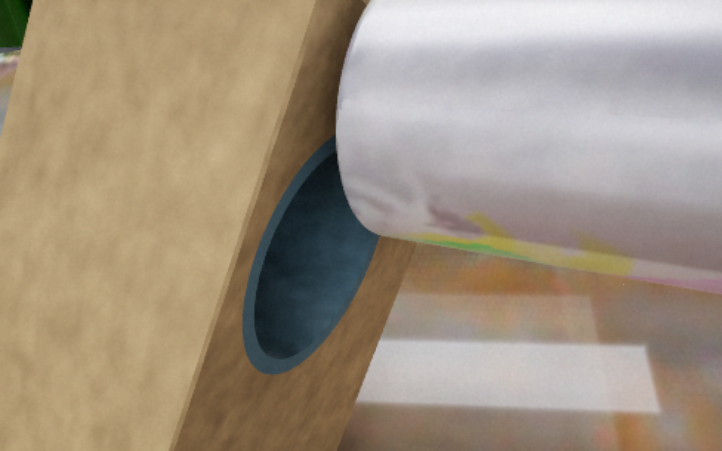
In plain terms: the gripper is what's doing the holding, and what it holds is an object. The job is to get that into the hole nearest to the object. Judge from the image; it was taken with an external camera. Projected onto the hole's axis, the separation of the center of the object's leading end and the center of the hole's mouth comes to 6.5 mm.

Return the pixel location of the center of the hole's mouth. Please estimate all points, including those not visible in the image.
x=323, y=255
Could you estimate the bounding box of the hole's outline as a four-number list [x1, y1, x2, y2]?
[254, 144, 381, 358]
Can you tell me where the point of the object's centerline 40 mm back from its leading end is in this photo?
x=667, y=128
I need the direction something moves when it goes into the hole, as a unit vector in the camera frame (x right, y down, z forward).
[-0.81, -0.39, 0.44]
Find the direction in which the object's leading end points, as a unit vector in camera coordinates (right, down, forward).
[-0.81, -0.20, 0.55]
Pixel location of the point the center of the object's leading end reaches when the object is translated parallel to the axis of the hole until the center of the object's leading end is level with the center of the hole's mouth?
x=363, y=100
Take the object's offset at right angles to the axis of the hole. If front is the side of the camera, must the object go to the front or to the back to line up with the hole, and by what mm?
To the back, 7.6 mm.
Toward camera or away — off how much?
7.6 mm toward the camera.
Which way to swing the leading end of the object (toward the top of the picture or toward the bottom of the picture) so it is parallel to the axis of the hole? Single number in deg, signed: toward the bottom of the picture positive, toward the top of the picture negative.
-11
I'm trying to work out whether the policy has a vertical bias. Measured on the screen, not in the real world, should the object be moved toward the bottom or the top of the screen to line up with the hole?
Bottom
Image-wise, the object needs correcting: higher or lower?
Lower
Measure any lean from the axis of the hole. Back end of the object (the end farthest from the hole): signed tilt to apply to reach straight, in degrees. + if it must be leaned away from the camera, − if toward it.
6°
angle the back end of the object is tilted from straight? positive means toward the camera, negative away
+6°
